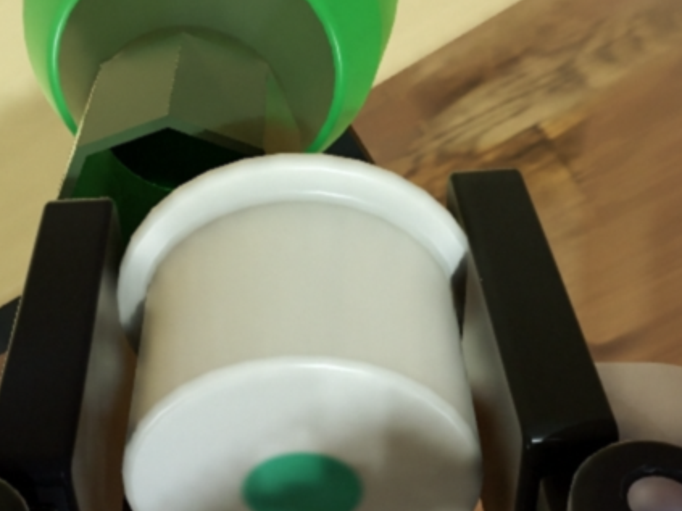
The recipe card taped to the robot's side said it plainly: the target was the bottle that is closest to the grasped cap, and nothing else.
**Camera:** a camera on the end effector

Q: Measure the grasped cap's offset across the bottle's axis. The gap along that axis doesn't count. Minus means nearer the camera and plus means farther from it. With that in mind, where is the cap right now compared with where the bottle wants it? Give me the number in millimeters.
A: -5.9 mm
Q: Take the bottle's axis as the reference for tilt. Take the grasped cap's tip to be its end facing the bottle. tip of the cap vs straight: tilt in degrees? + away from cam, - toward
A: -1.9°
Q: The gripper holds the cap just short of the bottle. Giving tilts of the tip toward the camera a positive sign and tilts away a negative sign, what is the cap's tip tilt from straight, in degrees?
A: +1.9°
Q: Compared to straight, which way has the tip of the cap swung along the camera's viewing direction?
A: Toward the camera
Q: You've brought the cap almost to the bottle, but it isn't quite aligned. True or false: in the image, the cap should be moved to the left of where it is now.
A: True
